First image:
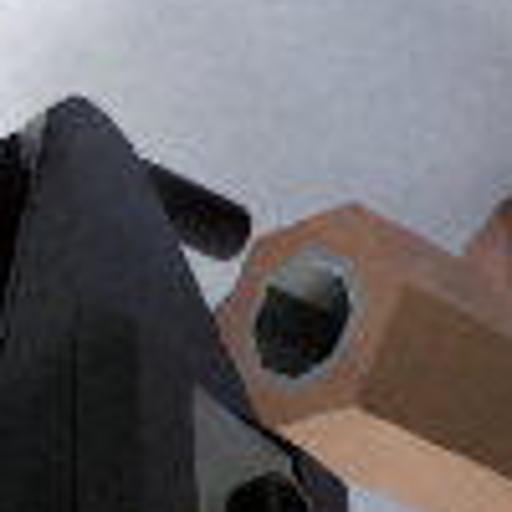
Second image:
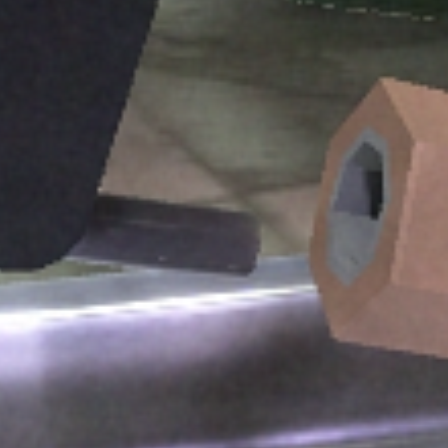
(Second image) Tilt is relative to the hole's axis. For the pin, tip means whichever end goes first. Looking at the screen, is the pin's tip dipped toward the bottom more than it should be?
No
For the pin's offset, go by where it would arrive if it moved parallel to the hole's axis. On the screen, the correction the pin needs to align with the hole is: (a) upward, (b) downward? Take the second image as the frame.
(a) upward
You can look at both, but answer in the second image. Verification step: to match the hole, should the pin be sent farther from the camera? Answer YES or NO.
NO
